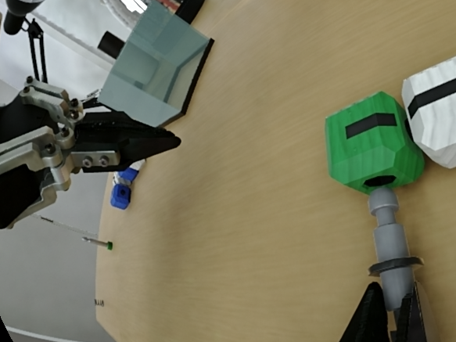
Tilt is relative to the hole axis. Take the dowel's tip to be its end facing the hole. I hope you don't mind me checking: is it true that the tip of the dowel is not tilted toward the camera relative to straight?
Yes
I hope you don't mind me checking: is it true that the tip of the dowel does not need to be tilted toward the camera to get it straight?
No
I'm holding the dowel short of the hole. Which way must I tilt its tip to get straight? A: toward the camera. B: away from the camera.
A
